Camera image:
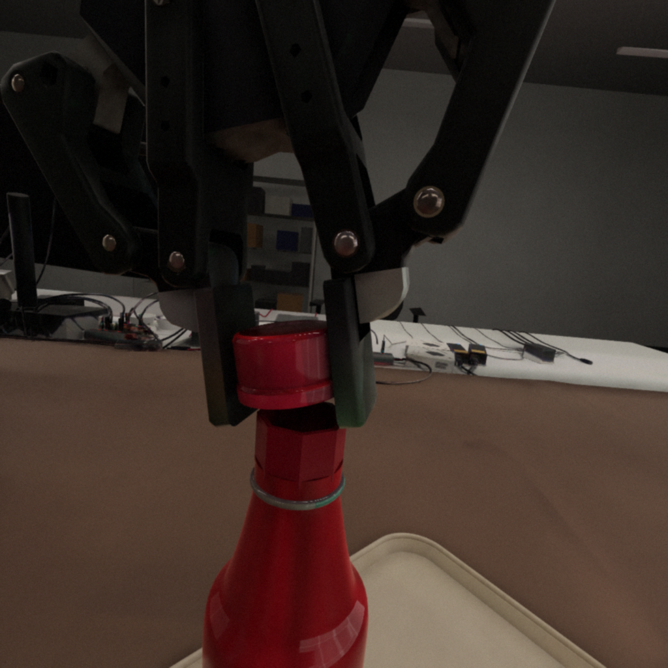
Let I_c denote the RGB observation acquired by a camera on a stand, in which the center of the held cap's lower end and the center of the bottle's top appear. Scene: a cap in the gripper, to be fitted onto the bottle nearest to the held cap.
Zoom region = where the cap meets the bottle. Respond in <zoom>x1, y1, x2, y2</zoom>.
<zoom>210, 290, 400, 480</zoom>
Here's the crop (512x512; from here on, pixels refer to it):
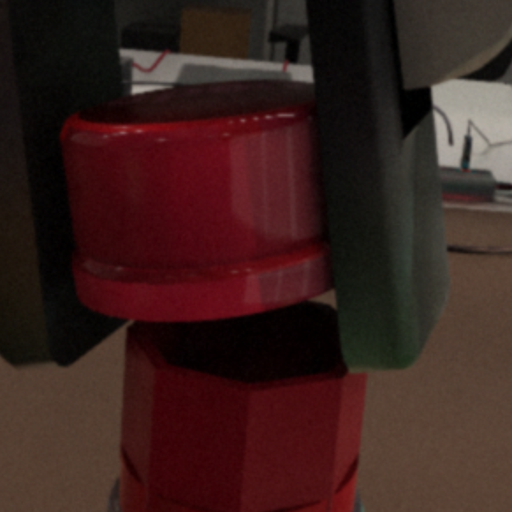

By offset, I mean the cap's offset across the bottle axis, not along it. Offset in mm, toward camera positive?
-4 mm

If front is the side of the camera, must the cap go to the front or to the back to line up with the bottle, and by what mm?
To the front, 4 mm.

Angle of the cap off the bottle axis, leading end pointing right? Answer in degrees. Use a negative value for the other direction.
10

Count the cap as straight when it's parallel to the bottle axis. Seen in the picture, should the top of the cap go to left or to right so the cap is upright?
right

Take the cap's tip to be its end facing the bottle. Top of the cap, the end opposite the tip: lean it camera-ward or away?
Camera-ward
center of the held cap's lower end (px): (223, 268)
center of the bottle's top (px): (249, 333)
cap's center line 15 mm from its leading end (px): (207, 122)
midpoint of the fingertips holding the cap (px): (237, 333)
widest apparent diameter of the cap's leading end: 293 px
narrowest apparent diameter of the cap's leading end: 88 px
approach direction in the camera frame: [-0.09, 0.97, 0.21]
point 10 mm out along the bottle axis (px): (257, 238)
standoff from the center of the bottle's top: 5 mm
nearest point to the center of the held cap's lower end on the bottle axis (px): (253, 283)
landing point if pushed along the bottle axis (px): (219, 317)
